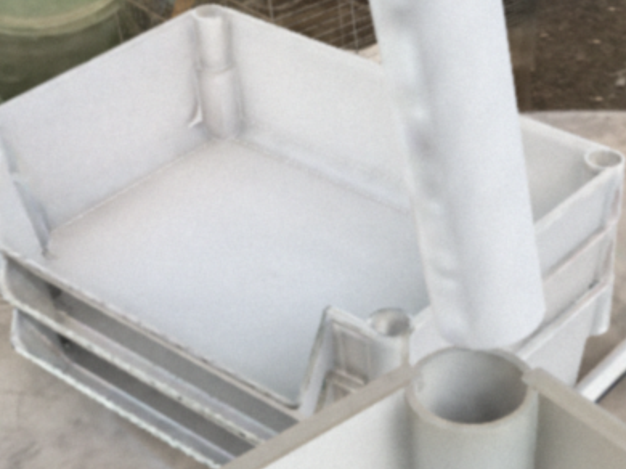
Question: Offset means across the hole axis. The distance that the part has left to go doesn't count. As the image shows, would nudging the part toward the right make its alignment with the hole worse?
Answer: Yes
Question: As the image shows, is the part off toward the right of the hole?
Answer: Yes
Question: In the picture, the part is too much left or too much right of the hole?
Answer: Too much right
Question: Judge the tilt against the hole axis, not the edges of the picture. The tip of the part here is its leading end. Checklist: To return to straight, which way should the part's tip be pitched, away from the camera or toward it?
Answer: The tip should be pitched 2° away from the camera.
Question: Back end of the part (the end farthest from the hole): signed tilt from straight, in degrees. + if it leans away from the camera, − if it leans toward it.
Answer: 2°
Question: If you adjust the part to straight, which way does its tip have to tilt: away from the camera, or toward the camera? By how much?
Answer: Away from the camera, 2 degrees
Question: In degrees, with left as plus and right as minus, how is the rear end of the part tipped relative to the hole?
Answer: +9°
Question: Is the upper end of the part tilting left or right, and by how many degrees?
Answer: Left, 9 degrees
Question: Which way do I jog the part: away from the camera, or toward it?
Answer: away
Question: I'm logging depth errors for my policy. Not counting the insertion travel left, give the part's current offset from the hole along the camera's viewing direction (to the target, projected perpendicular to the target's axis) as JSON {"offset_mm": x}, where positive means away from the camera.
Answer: {"offset_mm": -2}
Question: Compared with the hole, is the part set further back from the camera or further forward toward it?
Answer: Further forward
